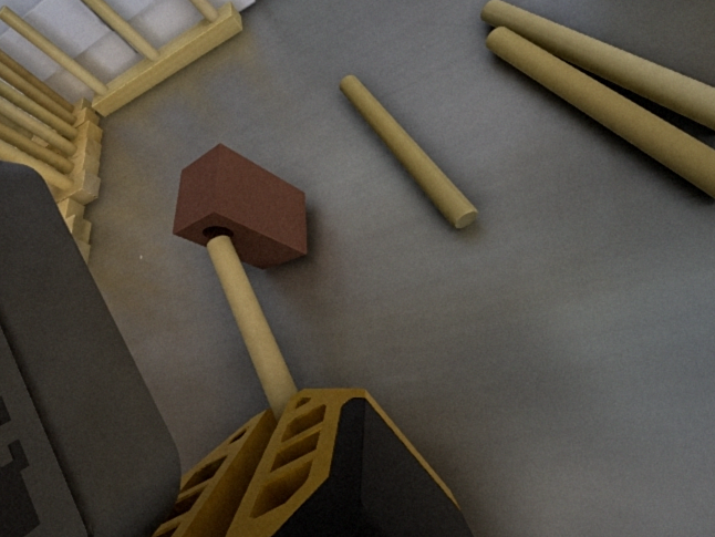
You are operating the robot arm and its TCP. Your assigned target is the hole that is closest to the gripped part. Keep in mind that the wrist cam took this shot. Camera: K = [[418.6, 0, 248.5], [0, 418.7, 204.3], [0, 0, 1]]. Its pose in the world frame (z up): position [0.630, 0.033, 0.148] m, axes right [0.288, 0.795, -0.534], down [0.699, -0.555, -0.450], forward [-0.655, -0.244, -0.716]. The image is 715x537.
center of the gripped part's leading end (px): (217, 242)
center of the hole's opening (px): (218, 233)
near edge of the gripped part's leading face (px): (217, 235)
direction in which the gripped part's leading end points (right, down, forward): [-0.38, -0.77, 0.52]
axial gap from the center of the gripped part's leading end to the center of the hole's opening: 3.6 mm
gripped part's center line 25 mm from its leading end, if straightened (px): (212, 309)
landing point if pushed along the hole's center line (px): (218, 233)
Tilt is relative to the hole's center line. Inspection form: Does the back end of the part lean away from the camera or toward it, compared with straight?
The back end leans 6° toward the camera.
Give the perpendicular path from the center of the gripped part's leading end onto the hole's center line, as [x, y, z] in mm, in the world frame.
[-0.1, -0.3, -0.1]
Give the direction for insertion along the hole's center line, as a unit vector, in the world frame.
[-0.92, 0.38, 0.00]
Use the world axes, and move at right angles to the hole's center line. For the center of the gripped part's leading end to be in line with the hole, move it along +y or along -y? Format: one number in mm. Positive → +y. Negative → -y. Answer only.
-0.3
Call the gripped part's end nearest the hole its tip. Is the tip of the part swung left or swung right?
It's swung left.
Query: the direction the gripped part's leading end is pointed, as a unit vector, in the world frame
[-0.98, 0.00, 0.18]
